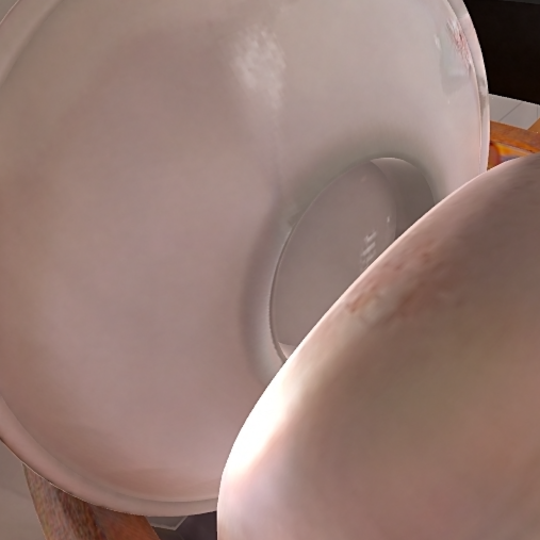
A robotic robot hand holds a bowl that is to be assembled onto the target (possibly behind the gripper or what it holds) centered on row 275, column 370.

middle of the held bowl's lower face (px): (380, 333)
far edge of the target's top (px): (421, 308)
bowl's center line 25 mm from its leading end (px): (429, 377)
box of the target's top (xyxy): [255, 138, 447, 394]
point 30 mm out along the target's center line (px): (418, 300)
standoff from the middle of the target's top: 39 mm
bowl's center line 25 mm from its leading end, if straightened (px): (433, 364)
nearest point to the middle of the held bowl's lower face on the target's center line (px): (434, 308)
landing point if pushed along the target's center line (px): (313, 293)
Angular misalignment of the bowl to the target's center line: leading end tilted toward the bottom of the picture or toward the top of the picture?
up
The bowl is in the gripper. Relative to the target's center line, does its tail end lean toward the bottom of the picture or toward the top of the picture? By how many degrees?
12.9 deg down
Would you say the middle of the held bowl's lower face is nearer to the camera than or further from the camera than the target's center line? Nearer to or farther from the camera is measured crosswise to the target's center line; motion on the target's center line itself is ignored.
nearer
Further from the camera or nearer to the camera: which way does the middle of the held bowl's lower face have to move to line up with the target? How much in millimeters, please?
32 mm further
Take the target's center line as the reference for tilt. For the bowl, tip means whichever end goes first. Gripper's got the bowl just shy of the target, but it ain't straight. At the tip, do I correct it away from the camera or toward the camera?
Away
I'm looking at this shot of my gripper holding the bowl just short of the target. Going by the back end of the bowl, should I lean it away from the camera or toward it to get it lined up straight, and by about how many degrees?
Toward the camera, 19.8°
